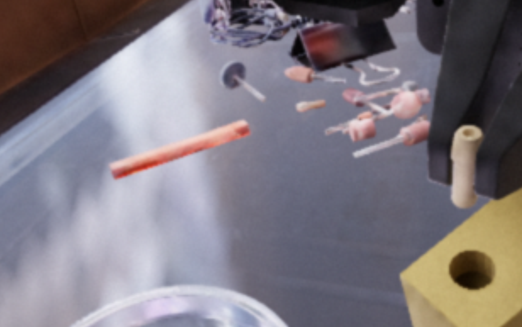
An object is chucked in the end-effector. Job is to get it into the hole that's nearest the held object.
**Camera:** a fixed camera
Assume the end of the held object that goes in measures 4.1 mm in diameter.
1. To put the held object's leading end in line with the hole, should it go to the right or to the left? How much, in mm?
0.5 mm right

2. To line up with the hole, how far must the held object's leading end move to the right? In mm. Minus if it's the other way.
0.5

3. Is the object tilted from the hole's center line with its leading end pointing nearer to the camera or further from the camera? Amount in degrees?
9.9 degrees nearer

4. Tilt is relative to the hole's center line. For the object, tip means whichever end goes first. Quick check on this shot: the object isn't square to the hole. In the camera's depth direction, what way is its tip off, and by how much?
Toward the camera, 9.9°

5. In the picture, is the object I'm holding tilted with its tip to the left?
Yes

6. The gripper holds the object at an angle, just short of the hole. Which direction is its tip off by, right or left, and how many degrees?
Left, 5.8 degrees

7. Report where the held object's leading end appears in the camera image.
(464, 201)

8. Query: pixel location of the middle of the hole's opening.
(472, 269)

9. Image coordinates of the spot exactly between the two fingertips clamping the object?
(465, 178)

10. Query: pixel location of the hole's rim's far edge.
(470, 250)

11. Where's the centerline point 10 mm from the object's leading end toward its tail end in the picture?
(467, 158)

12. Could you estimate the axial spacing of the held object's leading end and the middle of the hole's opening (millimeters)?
25.9

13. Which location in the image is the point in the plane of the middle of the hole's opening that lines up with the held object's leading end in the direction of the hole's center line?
(469, 271)

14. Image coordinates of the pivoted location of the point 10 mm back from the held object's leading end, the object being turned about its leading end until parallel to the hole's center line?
(461, 166)

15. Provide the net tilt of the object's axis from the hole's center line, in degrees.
11.5
